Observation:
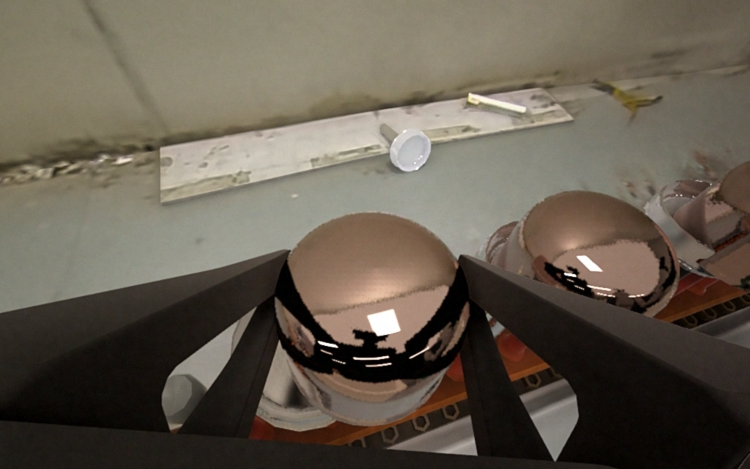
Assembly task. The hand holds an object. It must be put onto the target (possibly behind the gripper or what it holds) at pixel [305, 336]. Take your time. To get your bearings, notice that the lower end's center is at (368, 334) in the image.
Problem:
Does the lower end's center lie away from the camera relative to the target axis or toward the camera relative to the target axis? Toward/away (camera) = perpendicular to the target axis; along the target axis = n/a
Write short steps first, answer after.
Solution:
Lower end at (368, 334), target at (305, 336)
Gap along the axis ≈ 4.4 mm
Pushed straight on, it lands at (367, 338)
Its miss has a component of 11.9 px toward the camera
Scale that way ≈ 2.77 px/mm
Offset = 11.9 / 2.77 = 4.3 mm
=> toward
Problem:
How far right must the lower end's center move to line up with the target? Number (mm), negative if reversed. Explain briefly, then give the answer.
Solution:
Lower end at (368, 334), target at (305, 336)
Gap along the axis ≈ 4.4 mm
Pushed straight on, it lands at (367, 338)
Its miss has a component of 61.9 px right
Scale that way ≈ 2.85 px/mm
Offset = 61.9 / 2.85 = 21.7 mm
=> -21.7
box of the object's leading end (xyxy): [285, 265, 447, 425]
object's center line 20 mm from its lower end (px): (371, 309)
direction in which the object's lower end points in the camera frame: [-0.06, 0.61, 0.79]
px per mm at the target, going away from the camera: 2.8
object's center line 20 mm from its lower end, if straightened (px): (370, 310)
